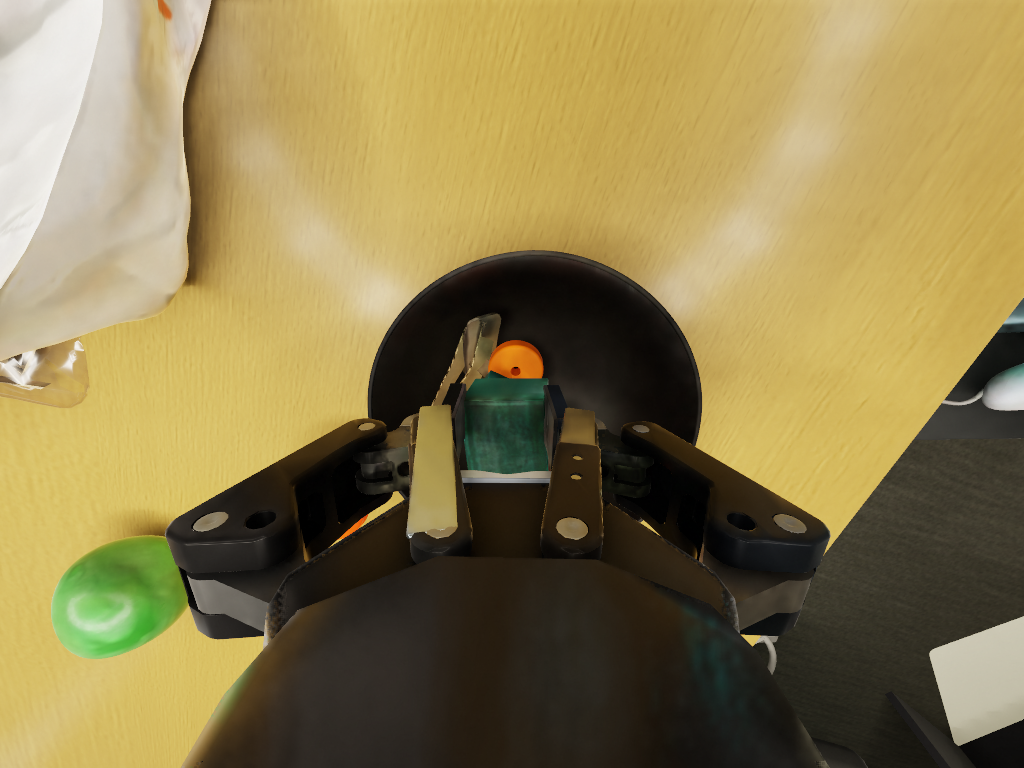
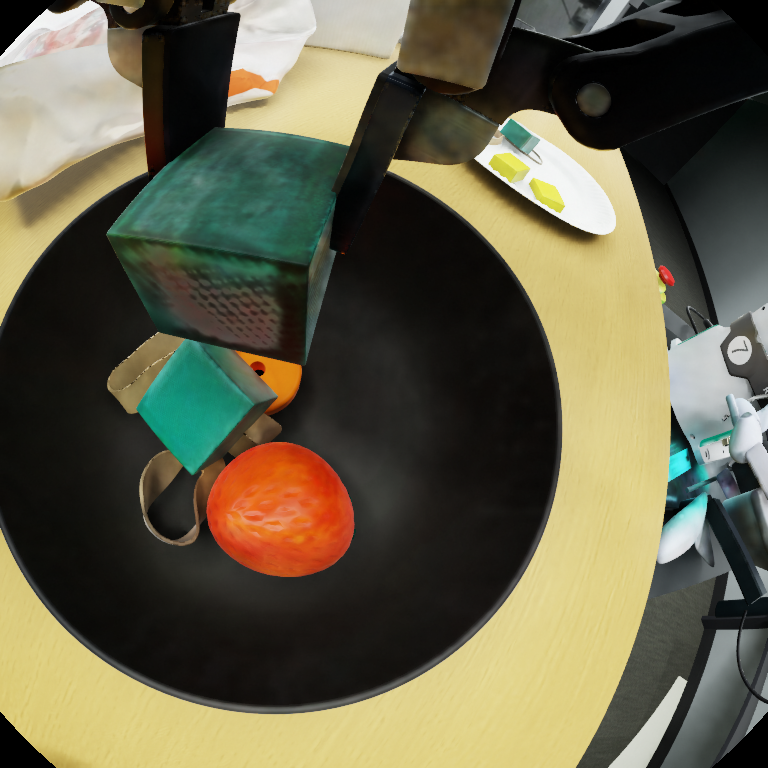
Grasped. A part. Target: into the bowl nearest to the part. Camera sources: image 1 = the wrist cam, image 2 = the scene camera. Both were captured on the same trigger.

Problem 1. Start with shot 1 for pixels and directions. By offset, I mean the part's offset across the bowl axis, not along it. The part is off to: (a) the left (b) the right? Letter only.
a

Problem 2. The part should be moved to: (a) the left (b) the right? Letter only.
b

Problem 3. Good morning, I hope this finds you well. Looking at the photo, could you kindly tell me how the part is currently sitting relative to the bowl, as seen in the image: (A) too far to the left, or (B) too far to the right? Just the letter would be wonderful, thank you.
A

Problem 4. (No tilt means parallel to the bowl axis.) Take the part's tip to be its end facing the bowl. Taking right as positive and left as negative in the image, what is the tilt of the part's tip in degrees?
3°

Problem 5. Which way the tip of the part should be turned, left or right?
It should be turned to the left.

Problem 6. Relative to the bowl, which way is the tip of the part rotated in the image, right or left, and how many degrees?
Right, 3 degrees

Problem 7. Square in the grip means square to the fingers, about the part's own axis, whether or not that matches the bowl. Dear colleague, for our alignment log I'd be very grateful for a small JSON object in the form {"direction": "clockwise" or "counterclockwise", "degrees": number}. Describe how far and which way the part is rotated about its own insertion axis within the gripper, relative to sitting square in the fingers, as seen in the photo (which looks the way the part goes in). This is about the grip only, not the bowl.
{"direction": "counterclockwise", "degrees": 5}

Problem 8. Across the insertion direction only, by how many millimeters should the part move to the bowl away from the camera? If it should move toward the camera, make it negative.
+9.0 mm

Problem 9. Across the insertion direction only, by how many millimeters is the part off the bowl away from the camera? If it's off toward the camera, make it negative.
-9.0 mm

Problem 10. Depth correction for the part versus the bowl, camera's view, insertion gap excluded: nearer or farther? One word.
farther
